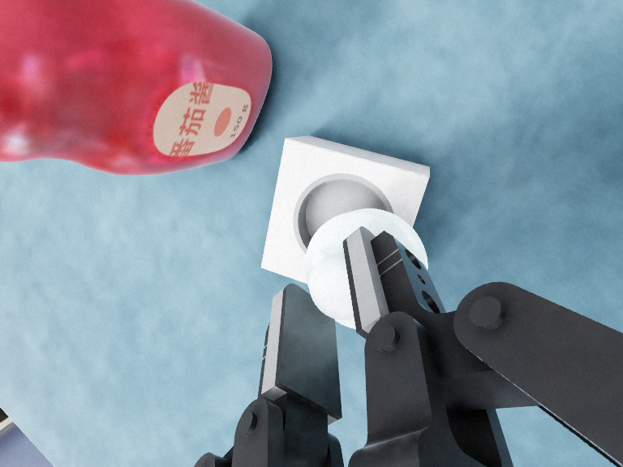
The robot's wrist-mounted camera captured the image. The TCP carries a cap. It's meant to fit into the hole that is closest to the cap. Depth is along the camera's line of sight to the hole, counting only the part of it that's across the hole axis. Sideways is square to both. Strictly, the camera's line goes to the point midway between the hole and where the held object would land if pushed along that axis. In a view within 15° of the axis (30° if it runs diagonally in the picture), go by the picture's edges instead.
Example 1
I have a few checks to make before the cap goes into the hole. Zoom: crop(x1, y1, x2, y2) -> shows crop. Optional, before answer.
crop(220, 70, 570, 420)
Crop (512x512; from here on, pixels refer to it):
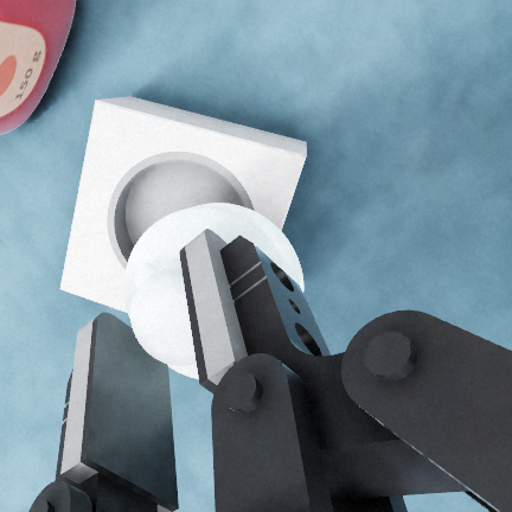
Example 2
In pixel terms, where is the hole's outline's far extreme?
(147, 281)
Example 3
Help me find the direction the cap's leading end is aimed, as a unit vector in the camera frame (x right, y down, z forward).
[0.42, -0.14, 0.90]
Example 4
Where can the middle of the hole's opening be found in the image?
(178, 227)
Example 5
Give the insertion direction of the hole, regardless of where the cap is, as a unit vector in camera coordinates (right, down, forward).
[0.29, -0.28, 0.91]
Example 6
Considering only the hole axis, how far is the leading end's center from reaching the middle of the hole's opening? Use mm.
31.0 mm
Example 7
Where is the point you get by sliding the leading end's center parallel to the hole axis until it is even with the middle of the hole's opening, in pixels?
(234, 248)
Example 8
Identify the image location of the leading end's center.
(220, 283)
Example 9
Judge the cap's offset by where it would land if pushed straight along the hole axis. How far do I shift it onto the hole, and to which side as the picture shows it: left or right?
18.3 mm to the left
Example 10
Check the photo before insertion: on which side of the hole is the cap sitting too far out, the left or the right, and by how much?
The right, 18.3 mm
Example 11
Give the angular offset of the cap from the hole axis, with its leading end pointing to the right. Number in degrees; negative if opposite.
10.4
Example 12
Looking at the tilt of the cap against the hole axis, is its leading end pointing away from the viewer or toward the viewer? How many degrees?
away, 2.8°
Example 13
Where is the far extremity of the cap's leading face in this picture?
(179, 343)
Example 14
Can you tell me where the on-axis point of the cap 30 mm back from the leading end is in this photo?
(180, 314)
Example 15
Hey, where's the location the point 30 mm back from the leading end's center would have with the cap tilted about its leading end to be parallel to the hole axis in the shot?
(198, 334)
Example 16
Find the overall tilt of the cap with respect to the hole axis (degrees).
10.7°
